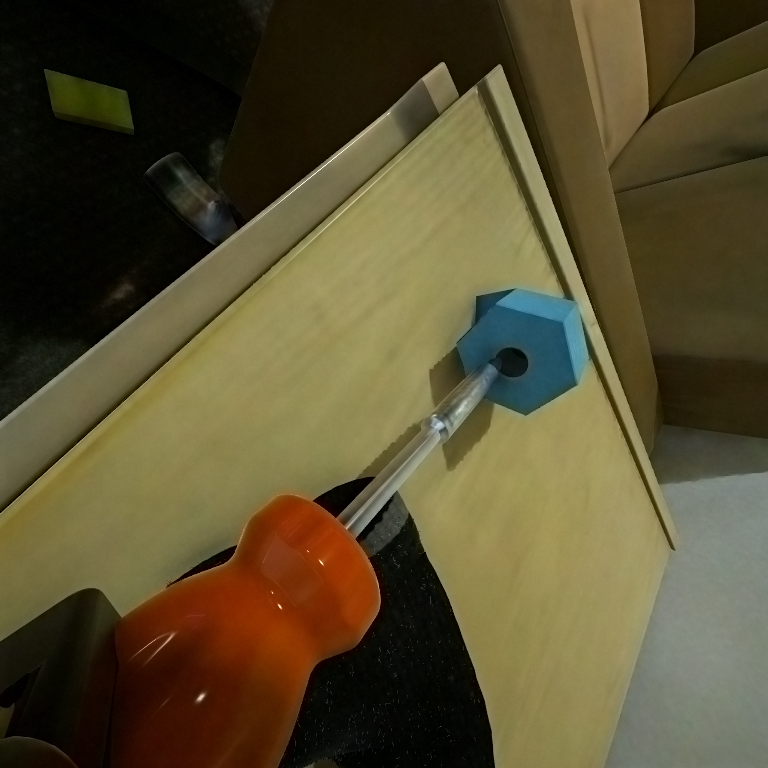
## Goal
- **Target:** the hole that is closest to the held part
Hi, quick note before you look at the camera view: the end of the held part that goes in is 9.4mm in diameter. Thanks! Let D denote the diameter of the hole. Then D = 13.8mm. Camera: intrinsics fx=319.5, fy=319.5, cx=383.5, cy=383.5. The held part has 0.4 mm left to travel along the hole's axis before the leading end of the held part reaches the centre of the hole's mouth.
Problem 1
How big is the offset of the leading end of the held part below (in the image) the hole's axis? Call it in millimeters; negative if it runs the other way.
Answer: -0.1

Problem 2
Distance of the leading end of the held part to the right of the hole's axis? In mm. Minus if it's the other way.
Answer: -4.9

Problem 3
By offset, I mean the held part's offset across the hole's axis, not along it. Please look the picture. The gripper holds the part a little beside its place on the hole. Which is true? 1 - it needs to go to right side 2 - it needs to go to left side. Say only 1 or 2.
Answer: 1

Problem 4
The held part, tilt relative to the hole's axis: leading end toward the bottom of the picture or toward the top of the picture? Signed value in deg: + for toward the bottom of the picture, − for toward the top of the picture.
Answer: 0

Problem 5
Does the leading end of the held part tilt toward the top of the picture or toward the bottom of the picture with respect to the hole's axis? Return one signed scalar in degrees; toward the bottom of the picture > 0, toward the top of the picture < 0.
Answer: 0

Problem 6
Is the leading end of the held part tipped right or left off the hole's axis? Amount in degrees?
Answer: 0°
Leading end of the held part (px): [499, 359]
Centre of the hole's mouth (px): [511, 362]
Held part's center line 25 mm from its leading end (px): [477, 383]
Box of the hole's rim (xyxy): [495, 347, 528, 377]
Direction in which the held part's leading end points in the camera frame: [0.58, -0.42, 0.70]
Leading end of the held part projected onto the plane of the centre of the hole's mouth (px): [499, 359]
